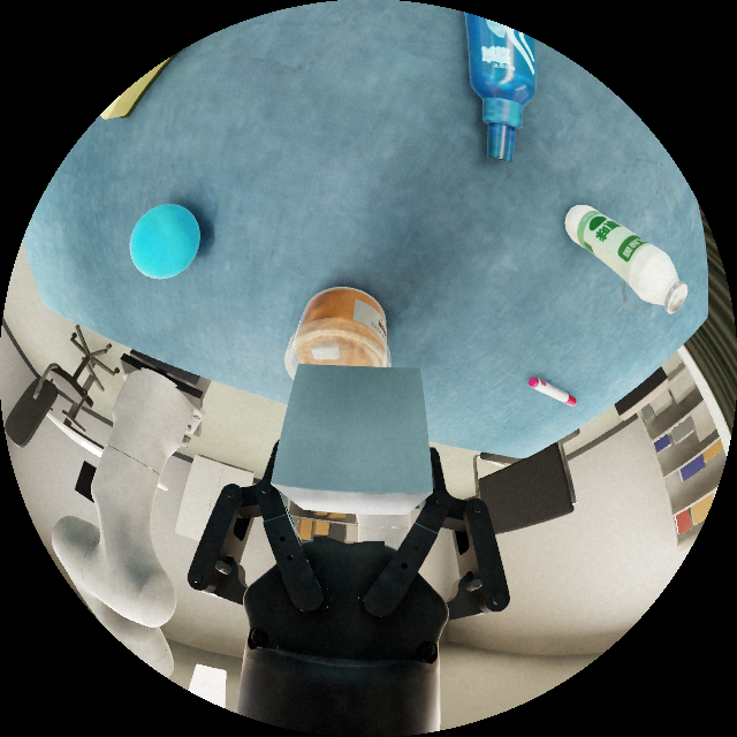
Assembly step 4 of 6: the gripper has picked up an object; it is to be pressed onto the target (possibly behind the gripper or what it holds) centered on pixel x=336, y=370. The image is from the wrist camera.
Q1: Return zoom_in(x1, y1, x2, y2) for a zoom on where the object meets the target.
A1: zoom_in(140, 220, 500, 580)
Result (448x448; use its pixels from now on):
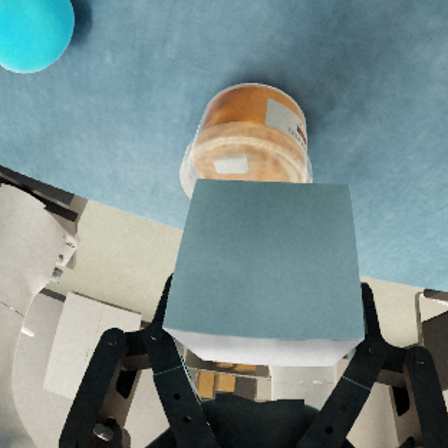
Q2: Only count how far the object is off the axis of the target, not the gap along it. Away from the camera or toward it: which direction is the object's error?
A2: Toward the camera.
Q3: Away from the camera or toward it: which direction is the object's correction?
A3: Away from the camera.
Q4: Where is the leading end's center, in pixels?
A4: (272, 223)
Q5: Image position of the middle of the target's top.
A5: (244, 187)
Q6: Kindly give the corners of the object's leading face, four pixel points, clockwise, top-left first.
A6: (196, 178), (349, 184), (328, 255), (217, 250)
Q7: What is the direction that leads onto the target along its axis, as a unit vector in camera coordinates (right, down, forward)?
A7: [0.03, -0.76, 0.65]
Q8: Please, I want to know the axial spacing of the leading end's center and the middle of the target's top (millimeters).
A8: 35
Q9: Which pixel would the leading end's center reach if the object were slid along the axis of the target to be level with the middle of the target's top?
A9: (275, 174)
